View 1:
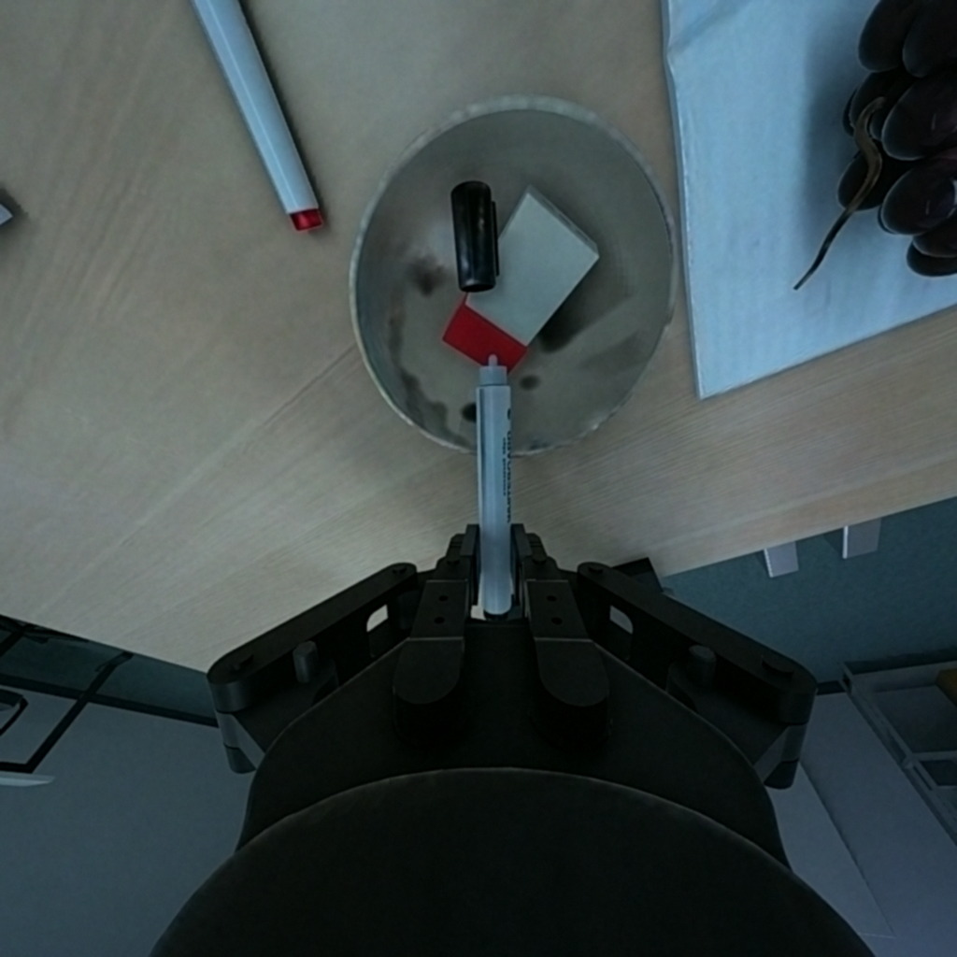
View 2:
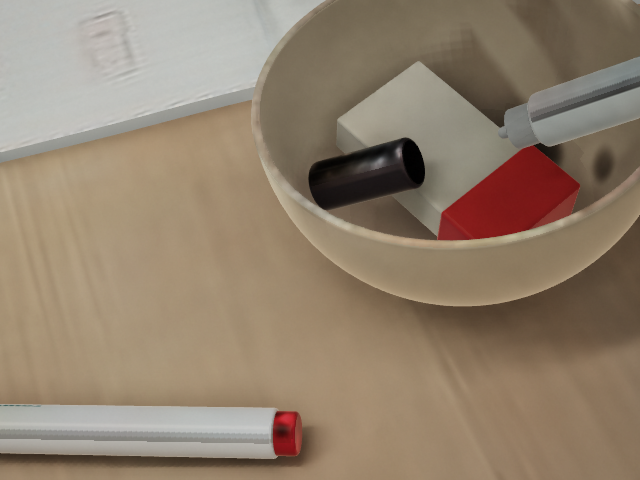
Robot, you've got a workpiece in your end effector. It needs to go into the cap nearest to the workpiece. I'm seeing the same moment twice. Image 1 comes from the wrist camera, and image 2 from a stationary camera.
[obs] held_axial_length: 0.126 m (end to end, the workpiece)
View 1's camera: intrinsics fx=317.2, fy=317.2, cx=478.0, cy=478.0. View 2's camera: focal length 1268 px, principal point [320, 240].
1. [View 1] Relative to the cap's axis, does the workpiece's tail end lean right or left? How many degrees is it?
Left, 3.1°

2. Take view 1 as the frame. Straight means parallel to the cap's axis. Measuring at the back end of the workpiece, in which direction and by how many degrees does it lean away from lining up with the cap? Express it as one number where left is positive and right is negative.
+3.1°

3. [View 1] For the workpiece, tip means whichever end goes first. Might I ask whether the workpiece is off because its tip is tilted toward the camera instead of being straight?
No

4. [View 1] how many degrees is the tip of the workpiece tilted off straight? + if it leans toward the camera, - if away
-6.6°

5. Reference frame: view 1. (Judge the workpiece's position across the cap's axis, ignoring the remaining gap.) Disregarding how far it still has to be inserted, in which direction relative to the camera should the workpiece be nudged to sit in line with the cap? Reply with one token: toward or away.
toward

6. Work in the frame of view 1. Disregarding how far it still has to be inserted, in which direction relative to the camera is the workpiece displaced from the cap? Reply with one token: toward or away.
away
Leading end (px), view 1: [492, 354]
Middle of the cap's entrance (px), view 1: [477, 288]
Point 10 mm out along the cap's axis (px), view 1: [479, 316]
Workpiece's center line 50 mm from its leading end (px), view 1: [494, 470]
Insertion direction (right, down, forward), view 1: [-0.08, -0.94, -0.33]
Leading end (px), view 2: [498, 134]
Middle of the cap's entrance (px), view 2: [413, 162]
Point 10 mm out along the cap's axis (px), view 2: [445, 153]
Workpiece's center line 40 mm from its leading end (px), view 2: [632, 89]
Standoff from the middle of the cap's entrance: 24.8 mm
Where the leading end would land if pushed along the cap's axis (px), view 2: [419, 155]
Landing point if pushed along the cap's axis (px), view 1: [488, 288]

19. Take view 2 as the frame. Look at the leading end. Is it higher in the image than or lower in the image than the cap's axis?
Higher

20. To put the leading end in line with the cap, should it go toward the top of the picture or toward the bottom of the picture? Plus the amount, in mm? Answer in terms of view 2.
Down, 1.4 mm

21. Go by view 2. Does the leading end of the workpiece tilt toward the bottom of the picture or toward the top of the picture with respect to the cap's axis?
Down

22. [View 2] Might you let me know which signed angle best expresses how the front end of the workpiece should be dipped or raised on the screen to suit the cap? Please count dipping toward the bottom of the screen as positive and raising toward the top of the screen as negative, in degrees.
-3.2°

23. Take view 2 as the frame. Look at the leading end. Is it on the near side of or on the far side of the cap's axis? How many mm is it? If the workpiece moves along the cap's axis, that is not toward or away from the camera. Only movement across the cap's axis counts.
Far side, 4.5 mm
